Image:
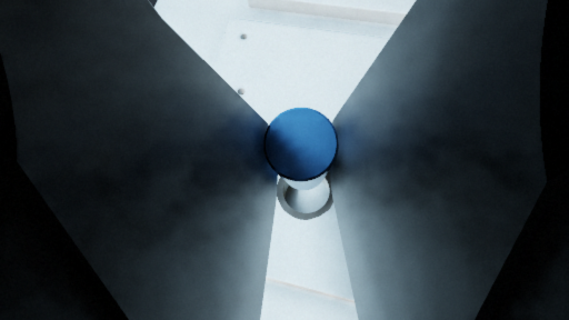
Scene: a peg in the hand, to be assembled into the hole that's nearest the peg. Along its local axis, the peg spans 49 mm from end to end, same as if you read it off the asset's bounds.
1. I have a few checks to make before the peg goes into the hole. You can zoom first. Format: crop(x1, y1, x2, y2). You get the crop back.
crop(170, 20, 420, 270)
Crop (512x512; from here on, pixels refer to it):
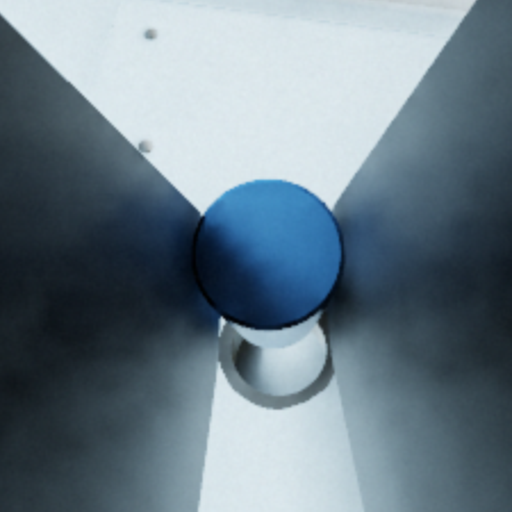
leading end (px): [274, 302]
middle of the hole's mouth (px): [278, 348]
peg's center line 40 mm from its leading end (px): [269, 266]
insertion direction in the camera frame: [0.09, 0.40, 0.91]
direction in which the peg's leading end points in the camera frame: [0.07, 0.12, 0.99]
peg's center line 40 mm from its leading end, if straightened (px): [259, 172]
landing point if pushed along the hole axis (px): [276, 325]
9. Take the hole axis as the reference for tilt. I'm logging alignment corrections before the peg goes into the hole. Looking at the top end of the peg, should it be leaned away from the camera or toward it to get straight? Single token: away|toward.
away
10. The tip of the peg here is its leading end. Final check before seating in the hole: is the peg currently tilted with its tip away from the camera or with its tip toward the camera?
It is tilted with its tip 17° away from the camera.
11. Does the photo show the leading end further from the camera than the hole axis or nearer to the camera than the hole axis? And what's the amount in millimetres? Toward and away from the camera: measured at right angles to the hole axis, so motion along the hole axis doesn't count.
further, 5 mm
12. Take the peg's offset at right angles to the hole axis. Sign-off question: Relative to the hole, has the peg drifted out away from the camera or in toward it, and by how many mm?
Out away from the camera, 5 mm
